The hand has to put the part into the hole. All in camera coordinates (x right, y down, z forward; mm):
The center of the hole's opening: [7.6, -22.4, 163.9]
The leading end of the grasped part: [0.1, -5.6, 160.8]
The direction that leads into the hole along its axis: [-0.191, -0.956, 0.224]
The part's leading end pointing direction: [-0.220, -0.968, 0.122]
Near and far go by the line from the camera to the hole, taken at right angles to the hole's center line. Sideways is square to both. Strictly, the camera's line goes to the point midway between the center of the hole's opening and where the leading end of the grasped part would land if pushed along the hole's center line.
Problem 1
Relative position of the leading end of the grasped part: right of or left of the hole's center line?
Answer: Left

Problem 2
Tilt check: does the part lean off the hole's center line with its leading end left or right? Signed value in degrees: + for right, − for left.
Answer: -1

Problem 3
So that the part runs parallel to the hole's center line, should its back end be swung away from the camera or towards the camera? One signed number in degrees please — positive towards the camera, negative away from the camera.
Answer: 6
